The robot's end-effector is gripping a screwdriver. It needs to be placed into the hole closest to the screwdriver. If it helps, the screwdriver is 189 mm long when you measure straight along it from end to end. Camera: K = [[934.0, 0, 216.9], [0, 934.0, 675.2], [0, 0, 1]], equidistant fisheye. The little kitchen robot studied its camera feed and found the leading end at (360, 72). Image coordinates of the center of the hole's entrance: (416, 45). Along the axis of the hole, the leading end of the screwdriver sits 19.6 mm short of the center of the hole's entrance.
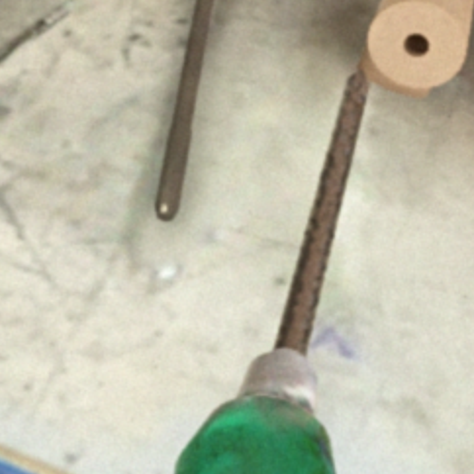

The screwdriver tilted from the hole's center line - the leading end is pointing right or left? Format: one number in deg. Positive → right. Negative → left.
-4
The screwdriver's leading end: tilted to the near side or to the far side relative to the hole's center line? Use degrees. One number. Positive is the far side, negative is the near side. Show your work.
If it were straight, the screwdriver would be seen about 22° from end-on
It's seen about 28° from end-on
Its tail end leans 28 - 22 = 6° to the far side, so its leading end points to the near side
Final answer: -6
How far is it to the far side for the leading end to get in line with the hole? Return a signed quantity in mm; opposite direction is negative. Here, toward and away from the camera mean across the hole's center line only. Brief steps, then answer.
Leading end at (360, 72), hole at (416, 45)
Gap along the axis ≈ 19.6 mm
Pushed straight in, it lands at (372, 43)
Its miss has a component of 13.3 px to the far side
Scale that way ≈ 3.95 px/mm
Offset = 13.3 / 3.95 = 3.4 mm
Final answer: -3.4
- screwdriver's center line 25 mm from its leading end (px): (346, 130)
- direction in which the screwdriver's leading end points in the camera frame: [0.21, -0.89, 0.41]
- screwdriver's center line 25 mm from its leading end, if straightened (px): (341, 117)
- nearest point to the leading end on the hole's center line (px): (407, 73)
